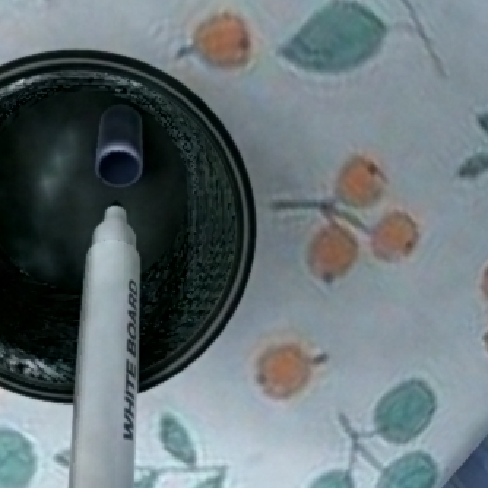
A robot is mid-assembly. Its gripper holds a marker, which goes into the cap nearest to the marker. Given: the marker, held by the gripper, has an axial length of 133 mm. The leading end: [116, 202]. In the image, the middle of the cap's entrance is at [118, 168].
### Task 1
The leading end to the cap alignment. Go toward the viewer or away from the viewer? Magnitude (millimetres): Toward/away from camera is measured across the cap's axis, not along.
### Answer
1.8 mm away

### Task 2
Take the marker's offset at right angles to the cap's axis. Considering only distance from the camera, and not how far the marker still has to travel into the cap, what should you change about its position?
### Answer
Move it farther from the camera

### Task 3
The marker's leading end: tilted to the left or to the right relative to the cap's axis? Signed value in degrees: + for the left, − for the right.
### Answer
0
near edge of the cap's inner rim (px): [119, 152]
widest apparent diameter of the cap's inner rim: 40 px
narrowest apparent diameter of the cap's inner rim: 32 px
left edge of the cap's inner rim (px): [98, 167]
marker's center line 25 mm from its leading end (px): [113, 256]
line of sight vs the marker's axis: 39 degrees
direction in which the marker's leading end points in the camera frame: [0.02, -0.72, 0.69]
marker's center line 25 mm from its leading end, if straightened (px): [113, 257]
